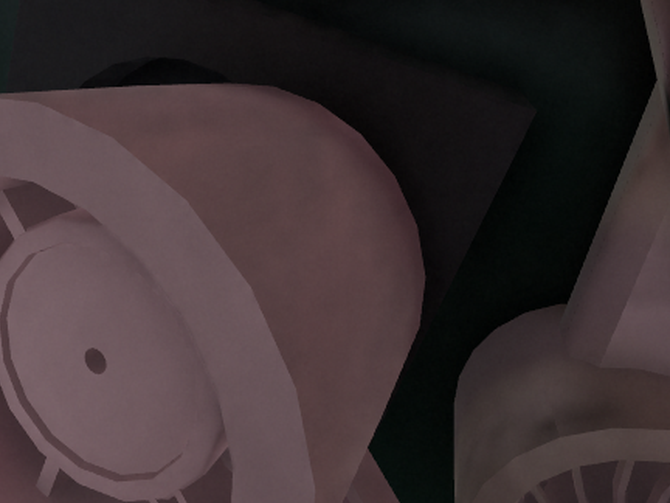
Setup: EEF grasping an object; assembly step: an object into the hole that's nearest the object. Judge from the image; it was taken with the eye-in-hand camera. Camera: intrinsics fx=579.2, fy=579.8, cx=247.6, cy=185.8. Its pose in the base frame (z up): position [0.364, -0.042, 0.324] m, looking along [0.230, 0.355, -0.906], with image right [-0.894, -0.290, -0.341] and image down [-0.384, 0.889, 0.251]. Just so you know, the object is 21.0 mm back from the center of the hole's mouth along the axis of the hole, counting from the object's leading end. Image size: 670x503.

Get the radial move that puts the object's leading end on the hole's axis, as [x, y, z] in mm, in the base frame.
[25.1, 7.1, 0.0]

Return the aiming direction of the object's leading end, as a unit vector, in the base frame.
[-0.13, 0.02, -0.99]

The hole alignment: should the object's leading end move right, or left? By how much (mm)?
26 mm left

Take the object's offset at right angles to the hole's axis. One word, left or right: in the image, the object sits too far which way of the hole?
right

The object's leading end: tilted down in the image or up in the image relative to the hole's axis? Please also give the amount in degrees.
3 degrees down

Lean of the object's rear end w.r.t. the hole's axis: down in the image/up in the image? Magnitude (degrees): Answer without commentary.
3 degrees up

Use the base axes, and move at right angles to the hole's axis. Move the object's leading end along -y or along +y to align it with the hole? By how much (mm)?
7 mm +y

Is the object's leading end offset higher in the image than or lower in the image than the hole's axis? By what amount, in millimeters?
1 mm lower

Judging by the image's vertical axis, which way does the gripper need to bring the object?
Up

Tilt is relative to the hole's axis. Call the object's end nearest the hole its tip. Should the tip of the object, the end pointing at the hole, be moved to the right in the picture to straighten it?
No

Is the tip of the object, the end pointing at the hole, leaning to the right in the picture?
Yes

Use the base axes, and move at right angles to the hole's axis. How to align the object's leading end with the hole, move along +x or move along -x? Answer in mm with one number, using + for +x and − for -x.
25
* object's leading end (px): (243,262)
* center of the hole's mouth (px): (164,206)
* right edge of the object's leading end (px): (425,297)
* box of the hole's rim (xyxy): [42, 56, 306, 339]
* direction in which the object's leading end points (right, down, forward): [0.45, -0.19, 0.88]
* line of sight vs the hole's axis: 33 degrees
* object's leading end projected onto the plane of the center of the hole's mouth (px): (279,224)
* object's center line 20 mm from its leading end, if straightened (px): (192,316)
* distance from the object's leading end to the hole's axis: 26 mm
